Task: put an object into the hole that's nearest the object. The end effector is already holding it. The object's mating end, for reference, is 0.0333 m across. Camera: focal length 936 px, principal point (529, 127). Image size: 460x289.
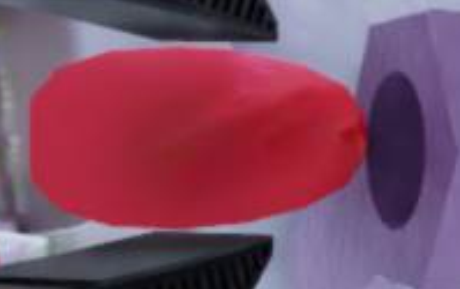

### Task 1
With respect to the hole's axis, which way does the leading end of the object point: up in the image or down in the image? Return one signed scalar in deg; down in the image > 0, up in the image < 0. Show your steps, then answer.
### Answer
Leading end at (363, 135)
50 mm back along its center line: (126, 137)
If it were straight, that would be at (128, 132)
The difference has a component of 5.0 px down in the image
At about 4.87 px/mm, that's 5.0 / 4.87 = 1.0 mm
Its rear end leans asin(1.0 / 50) = 1° that way, so its leading end points up in the image
=> -1

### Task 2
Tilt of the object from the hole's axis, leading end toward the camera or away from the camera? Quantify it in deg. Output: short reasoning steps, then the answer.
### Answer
If it were straight, the object would be seen about 70° from end-on
It's seen about 76° from end-on
Its rear end leans 76 - 70 = 6° away from the camera, so its leading end points toward the camera
=> 6° toward

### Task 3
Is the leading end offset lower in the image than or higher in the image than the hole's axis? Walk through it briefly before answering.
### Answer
Leading end at (363, 135), hole at (393, 150)
Gap along the axis ≈ 1.6 mm
Pushed straight in, it lands at (370, 136)
Its miss has a component of 13.8 px up in the image
Scale that way ≈ 4.47 px/mm
Offset = 13.8 / 4.47 = 3.1 mm
=> higher

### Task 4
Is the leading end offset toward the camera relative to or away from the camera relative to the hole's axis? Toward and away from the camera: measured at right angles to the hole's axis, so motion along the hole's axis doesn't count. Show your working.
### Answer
Leading end at (363, 135), hole at (393, 150)
Gap along the axis ≈ 1.6 mm
Pushed straight in, it lands at (370, 136)
Its miss has a component of 23.3 px away from the camera
Scale that way ≈ 1.6 px/mm
Offset = 23.3 / 1.6 = 14.6 mm
=> away

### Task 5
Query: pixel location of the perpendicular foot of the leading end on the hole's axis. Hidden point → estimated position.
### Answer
(386, 150)
